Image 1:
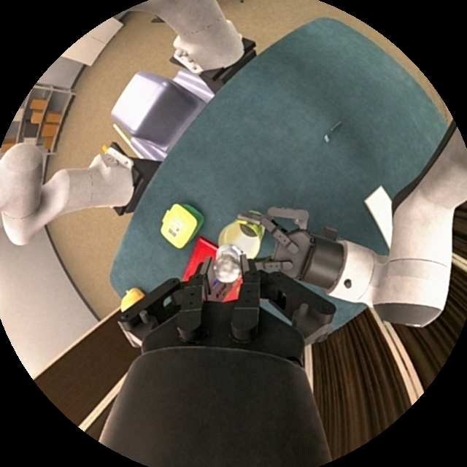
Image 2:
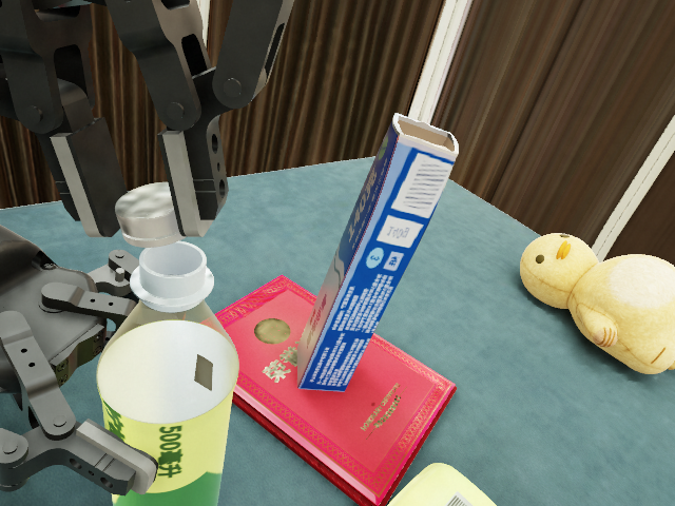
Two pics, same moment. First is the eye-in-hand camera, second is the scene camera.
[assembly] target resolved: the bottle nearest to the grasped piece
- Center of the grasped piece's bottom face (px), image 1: [227, 266]
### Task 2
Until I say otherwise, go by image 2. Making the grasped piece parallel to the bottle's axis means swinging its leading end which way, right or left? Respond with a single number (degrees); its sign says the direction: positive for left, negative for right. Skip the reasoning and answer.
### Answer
15
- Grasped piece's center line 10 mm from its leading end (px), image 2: [155, 203]
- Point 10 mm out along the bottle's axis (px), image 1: [223, 264]
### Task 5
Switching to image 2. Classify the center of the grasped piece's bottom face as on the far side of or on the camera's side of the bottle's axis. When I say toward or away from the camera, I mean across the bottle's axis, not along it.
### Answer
Far side
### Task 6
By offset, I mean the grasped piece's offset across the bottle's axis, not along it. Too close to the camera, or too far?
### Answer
Too far.
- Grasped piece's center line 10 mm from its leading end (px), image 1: [227, 270]
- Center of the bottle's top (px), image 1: [226, 260]
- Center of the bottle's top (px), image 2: [173, 257]
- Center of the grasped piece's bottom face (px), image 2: [162, 226]
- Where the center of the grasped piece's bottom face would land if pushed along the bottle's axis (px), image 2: [162, 253]
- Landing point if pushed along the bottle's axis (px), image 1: [230, 261]
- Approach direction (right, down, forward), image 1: [0.26, -0.25, 0.93]
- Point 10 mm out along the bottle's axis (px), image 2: [174, 236]
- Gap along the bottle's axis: 13 mm
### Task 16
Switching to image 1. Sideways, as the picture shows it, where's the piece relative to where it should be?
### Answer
Too far right
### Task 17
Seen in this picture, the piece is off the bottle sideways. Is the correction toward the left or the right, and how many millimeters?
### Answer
Toward the left, 5 mm
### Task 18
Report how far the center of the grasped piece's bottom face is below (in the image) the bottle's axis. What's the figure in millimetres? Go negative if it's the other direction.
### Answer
1
